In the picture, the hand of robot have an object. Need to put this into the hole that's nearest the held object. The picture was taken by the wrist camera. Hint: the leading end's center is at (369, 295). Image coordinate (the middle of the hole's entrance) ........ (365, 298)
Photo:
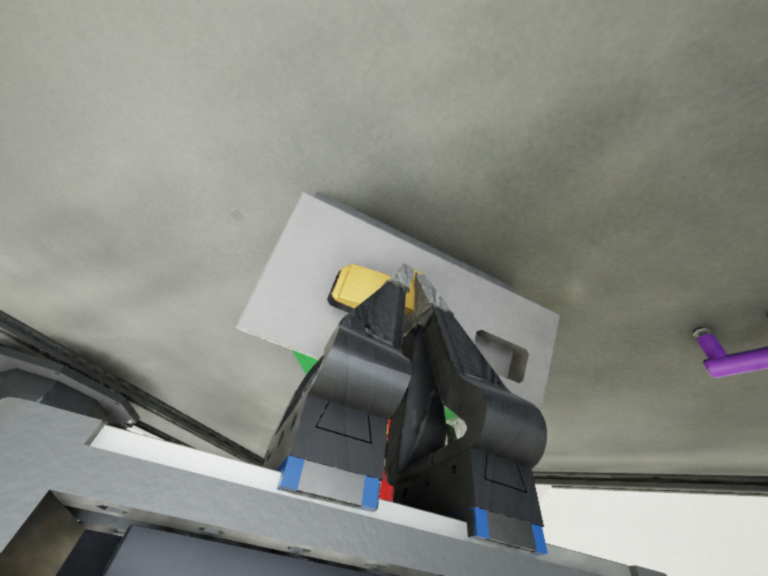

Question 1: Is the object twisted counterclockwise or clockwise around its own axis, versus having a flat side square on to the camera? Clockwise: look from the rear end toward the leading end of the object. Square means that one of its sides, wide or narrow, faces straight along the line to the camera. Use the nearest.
counterclockwise
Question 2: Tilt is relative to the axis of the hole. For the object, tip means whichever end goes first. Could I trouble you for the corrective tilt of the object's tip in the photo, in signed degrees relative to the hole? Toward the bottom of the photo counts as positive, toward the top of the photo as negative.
-10.5°
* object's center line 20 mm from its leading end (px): (387, 279)
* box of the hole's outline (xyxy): [325, 267, 403, 330]
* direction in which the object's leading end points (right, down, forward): [-0.39, 0.35, 0.85]
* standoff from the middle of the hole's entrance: 8.1 mm
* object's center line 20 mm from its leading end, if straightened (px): (382, 287)
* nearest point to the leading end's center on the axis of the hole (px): (369, 296)
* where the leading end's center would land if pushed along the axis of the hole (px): (365, 298)
